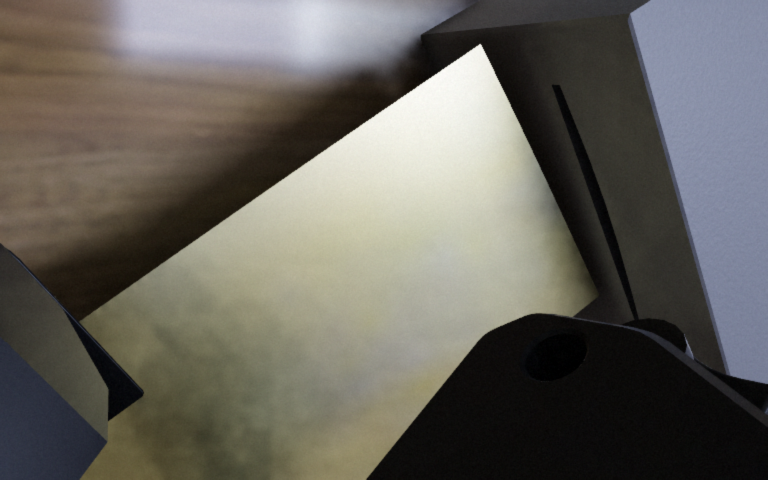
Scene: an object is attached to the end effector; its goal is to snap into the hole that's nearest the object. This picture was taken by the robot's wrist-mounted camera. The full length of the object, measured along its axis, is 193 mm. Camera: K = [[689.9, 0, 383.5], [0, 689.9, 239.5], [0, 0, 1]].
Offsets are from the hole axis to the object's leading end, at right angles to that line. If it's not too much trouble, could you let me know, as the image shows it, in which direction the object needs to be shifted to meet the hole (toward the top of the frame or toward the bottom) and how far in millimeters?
Toward the bottom of the frame, 20.2 mm
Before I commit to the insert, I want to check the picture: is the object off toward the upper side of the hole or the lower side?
It's off toward the upper side in the picture.
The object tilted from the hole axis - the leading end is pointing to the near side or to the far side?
Near side
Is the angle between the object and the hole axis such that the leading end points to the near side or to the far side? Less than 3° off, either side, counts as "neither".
Near side
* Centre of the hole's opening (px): (609, 232)
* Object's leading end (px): (546, 181)
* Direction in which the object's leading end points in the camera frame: [0.80, -0.59, 0.15]
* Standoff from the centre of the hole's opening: 5.8 mm
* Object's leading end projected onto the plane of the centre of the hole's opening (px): (562, 170)
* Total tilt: 8.2°
